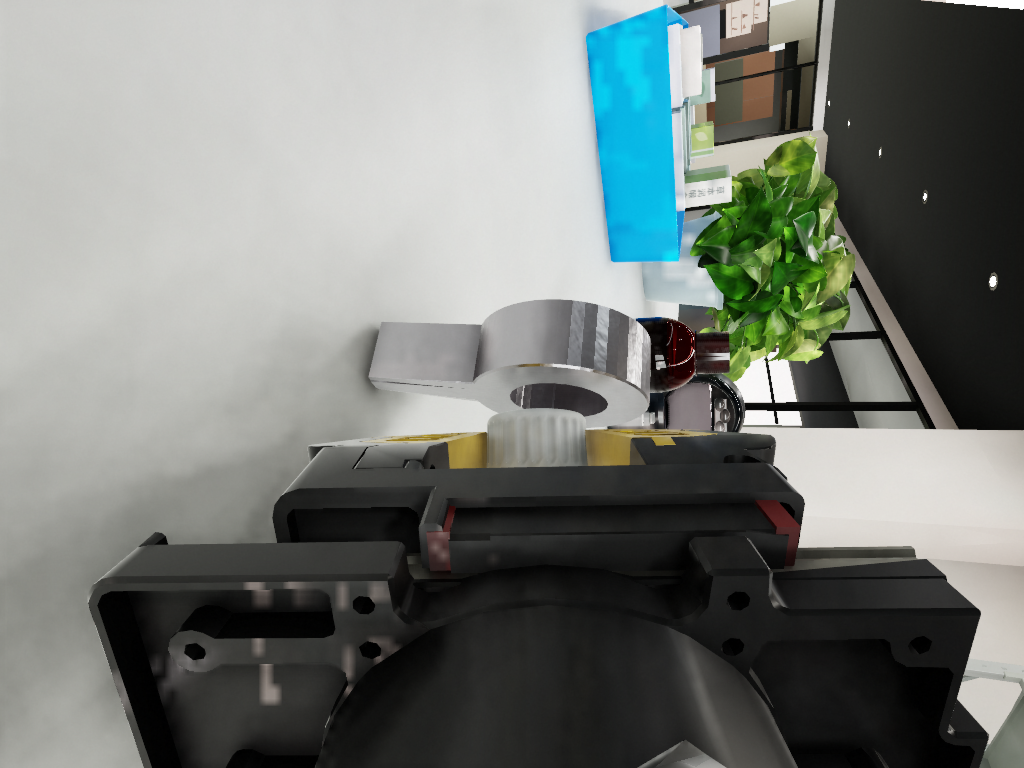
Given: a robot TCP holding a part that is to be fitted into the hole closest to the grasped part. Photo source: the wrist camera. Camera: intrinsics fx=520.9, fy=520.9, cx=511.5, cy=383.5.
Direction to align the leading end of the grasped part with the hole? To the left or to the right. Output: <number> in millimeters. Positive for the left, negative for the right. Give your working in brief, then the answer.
Leading end at (536, 417), hole at (558, 401)
Gap along the axis ≈ 7.5 mm
Pushed straight in, it lands at (538, 393)
Its miss has a component of 20.3 px to the left
Scale that way ≈ 3.25 px/mm
Offset = 20.3 / 3.25 = 6.2 mm
=> -6.2

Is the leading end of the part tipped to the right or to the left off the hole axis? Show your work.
Leading end at (536, 417)
10 mm back along its center line: (537, 450)
If it were straight, that would be at (532, 449)
The difference has a component of 4.5 px to the right
At about 3.42 px/mm, that's 4.5 / 3.42 = 1.3 mm
Its rear end leans asin(1.3 / 10) = 7° that way, so its leading end points to the left
=> Left

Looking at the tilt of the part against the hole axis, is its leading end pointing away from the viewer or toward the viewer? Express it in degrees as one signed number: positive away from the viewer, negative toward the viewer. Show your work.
If it were straight, the part would be seen about 72° from end-on
It's seen about 79° from end-on
Its rear end leans 79 - 72 = 7° away from the viewer, so its leading end points toward the viewer
=> -7

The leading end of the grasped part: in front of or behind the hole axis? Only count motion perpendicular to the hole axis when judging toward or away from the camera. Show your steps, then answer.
Leading end at (536, 417), hole at (558, 401)
Gap along the axis ≈ 7.5 mm
Pushed straight in, it lands at (538, 393)
Its miss has a component of 6.1 px toward the viewer
Scale that way ≈ 1.11 px/mm
Offset = 6.1 / 1.11 = 5.5 mm
=> In front

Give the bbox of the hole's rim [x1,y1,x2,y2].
[509, 383, 607, 417]

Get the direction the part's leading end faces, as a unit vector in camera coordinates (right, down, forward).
[-0.02, -0.97, 0.25]

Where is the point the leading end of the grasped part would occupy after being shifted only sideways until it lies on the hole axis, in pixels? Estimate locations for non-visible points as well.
(556, 424)

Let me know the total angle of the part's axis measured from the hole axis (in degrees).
10
